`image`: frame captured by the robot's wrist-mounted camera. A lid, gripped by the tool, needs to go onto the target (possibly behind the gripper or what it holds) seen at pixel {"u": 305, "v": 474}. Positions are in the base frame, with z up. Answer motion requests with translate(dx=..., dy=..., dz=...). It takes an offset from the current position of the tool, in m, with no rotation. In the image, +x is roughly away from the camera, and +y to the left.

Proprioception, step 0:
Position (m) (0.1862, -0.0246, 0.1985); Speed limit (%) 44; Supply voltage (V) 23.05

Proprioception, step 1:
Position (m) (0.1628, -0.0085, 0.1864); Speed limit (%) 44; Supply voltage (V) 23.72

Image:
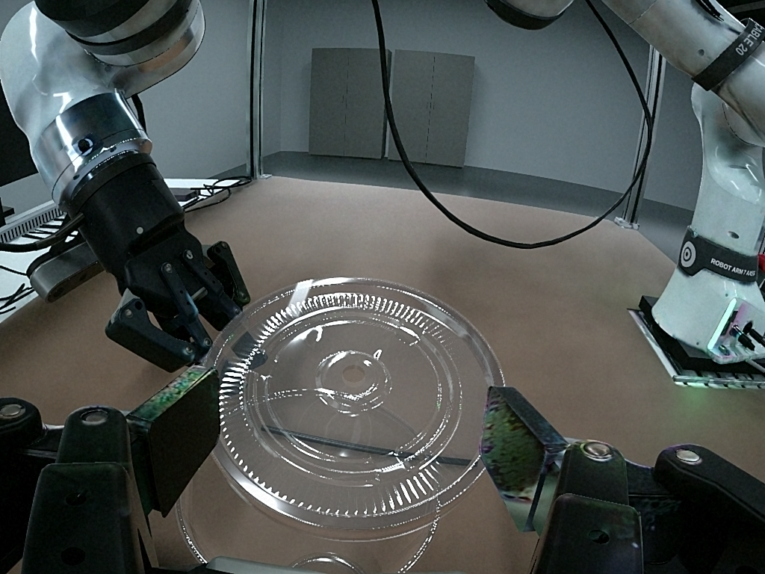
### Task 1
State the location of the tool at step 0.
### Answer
(0.1862, -0.0246, 0.1985)
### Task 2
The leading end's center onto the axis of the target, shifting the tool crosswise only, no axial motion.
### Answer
translate(dx=-0.0167, dy=0.0149, dz=0.0000)
